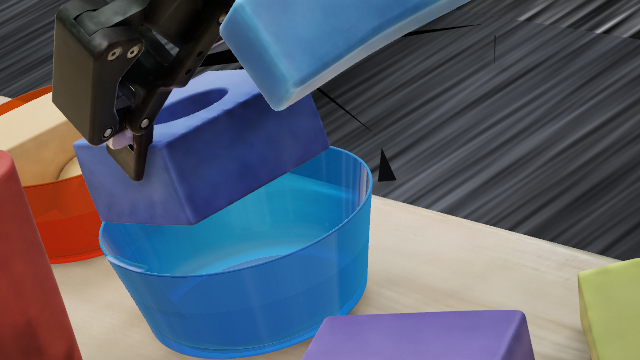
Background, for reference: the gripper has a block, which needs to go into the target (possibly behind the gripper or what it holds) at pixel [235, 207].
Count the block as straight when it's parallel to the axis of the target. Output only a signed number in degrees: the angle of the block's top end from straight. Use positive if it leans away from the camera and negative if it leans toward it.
10.6
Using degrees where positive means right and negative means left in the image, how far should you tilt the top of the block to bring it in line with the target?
6.6°
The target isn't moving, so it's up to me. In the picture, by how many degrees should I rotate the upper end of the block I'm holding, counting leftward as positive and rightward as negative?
-6.6°
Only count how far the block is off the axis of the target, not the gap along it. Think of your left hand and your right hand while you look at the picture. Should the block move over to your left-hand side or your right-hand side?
It should move over to the right-hand side.
